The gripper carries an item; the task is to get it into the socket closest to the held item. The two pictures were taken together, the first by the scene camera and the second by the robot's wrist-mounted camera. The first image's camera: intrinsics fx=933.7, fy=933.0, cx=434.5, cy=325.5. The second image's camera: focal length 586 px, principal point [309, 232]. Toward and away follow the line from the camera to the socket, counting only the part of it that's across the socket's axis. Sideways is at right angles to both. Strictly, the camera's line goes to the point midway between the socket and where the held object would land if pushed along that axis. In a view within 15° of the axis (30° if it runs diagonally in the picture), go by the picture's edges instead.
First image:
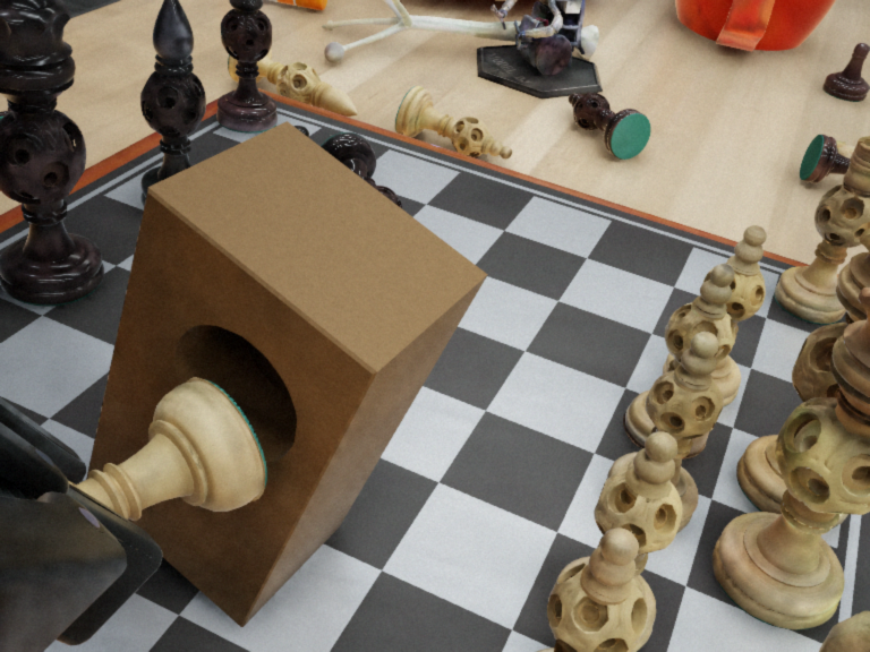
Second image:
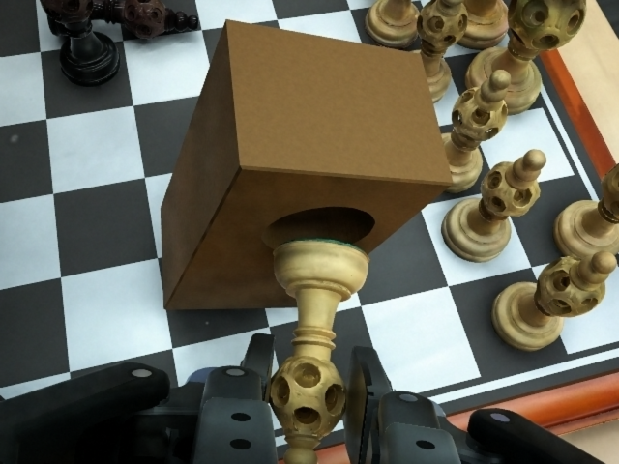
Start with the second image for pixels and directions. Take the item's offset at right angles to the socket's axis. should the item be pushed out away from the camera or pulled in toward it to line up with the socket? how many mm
pulled in toward the camera, 8.8 mm
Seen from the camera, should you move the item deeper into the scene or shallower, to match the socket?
Shallower
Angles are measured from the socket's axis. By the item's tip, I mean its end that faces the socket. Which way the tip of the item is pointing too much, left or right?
It points too much to the right.
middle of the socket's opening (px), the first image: [234, 395]
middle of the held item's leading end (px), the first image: [227, 437]
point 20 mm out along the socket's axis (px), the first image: [165, 447]
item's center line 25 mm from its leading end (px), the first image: [121, 496]
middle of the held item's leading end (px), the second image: [321, 254]
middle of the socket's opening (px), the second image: [318, 232]
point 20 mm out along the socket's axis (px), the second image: [328, 297]
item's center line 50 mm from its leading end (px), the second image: [306, 426]
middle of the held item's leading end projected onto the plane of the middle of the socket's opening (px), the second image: [319, 243]
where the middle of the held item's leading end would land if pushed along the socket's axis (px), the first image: [238, 428]
